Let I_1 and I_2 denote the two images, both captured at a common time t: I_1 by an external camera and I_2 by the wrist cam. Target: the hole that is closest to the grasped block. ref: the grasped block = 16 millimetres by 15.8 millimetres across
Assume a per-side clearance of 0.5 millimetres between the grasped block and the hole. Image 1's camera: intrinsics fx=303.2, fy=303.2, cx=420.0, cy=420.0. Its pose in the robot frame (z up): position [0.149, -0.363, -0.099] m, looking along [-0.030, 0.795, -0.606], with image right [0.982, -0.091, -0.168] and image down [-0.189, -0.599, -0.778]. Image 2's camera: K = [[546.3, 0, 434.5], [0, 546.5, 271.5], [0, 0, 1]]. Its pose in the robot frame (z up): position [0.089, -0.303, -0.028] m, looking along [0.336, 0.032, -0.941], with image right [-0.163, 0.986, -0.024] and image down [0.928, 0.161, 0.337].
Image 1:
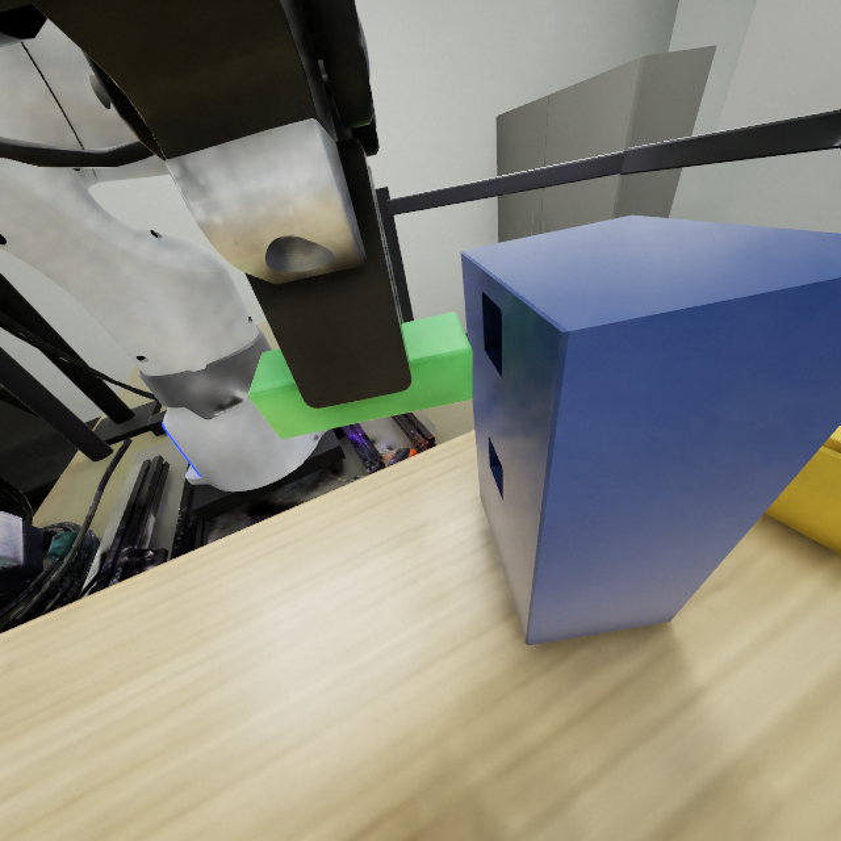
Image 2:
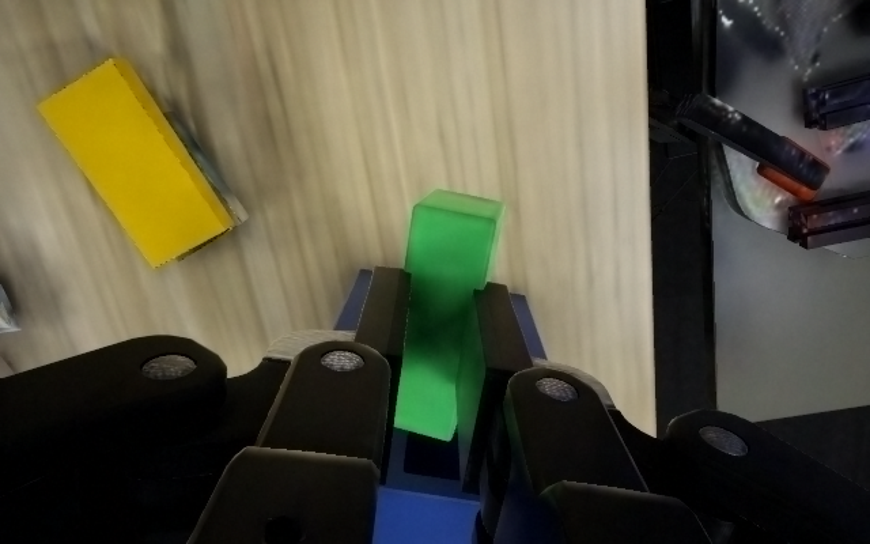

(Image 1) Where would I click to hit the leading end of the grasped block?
x=465, y=355

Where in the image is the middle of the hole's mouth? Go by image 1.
x=491, y=333

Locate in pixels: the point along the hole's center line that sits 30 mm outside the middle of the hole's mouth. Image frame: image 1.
x=374, y=356

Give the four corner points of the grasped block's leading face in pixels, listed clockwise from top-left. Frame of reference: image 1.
x=457, y=308, x=473, y=348, x=474, y=400, x=460, y=360

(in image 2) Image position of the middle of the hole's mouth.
x=442, y=452

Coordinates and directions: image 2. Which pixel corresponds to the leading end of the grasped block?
x=423, y=414

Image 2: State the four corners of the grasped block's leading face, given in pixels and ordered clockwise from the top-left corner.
x=400, y=388, x=464, y=406, x=450, y=445, x=378, y=424

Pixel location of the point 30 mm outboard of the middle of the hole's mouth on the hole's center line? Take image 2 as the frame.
x=466, y=334

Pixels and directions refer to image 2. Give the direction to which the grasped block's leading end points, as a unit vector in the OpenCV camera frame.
[-0.16, 0.93, 0.33]

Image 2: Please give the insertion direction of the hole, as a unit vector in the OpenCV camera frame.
[-0.16, 0.93, 0.34]

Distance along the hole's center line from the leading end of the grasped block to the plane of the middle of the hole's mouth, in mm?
8.0 mm

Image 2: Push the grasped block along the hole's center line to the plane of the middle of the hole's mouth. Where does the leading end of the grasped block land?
x=418, y=444

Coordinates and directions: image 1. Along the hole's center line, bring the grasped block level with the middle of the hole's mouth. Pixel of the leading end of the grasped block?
x=498, y=349

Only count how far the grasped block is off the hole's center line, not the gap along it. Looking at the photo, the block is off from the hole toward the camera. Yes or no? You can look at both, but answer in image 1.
Yes

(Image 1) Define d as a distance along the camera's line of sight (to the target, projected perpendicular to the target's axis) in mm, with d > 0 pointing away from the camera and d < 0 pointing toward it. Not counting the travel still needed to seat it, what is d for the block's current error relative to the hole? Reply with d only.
-4.4

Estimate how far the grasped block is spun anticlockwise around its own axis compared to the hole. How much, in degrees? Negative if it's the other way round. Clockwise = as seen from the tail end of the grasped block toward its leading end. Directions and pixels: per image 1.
-13

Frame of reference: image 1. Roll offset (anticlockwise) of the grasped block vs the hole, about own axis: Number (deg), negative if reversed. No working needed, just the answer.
-13

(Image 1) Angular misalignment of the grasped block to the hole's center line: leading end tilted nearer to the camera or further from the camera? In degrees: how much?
0°

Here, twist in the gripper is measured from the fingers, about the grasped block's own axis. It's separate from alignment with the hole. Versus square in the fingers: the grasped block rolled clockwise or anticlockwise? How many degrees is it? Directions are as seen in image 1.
Clockwise, 14°

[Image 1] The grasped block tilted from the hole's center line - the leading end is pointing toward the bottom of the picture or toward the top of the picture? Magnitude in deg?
0°

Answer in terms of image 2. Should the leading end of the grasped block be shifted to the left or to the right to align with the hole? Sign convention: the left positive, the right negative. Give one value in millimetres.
-5.9

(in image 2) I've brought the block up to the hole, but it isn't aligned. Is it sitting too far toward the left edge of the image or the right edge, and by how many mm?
The left edge, 5.9 mm
